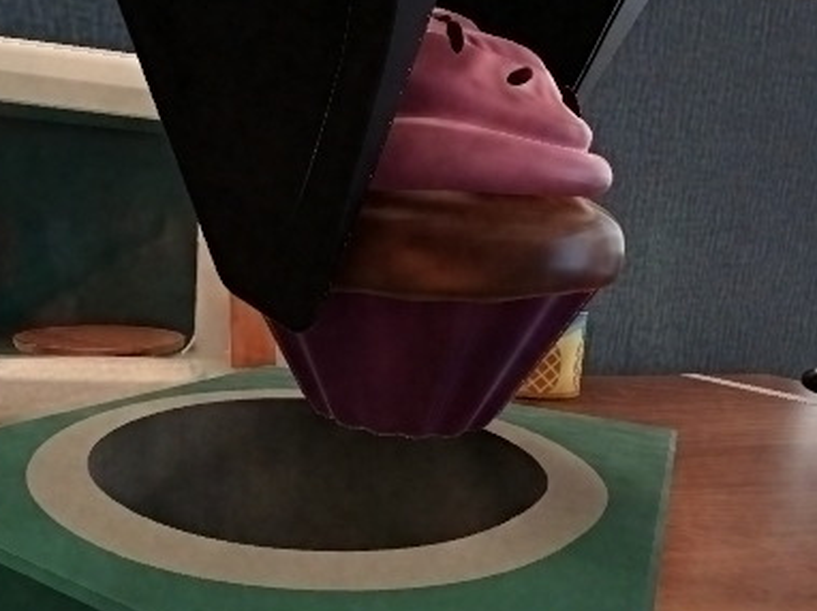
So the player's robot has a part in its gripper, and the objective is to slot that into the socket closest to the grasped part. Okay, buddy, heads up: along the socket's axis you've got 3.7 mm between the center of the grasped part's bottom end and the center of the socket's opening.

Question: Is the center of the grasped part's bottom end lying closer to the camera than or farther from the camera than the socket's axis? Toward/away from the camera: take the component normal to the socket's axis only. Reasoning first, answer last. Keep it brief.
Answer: Leading end at (399, 407), socket at (318, 449)
Gap along the axis ≈ 3.7 mm
Pushed straight in, it lands at (397, 432)
Its miss has a component of 22.1 px farther from the camera
Scale that way ≈ 2.1 px/mm
Offset = 22.1 / 2.1 = 10.5 mm
Answer: farther
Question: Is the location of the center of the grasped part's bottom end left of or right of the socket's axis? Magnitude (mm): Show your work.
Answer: Leading end at (399, 407), socket at (318, 449)
Gap along the axis ≈ 3.7 mm
Pushed straight in, it lands at (397, 432)
Its miss has a component of 78.5 px right
Scale that way ≈ 7.19 px/mm
Offset = 78.5 / 7.19 = 10.9 mm
Answer: right, 10.9 mm
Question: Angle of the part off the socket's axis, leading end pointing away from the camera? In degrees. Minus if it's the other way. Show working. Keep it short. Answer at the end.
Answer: If it were straight, the part would be seen about 76° from end-on
It's seen about 72° from end-on
Its back end leans 76 - 72 = 4° closer to the camera, so its leading end points farther from the camera
Answer: 4
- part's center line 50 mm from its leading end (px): (430, 35)
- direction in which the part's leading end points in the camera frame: [-0.05, 0.97, 0.24]
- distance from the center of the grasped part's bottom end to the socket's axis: 15.2 mm
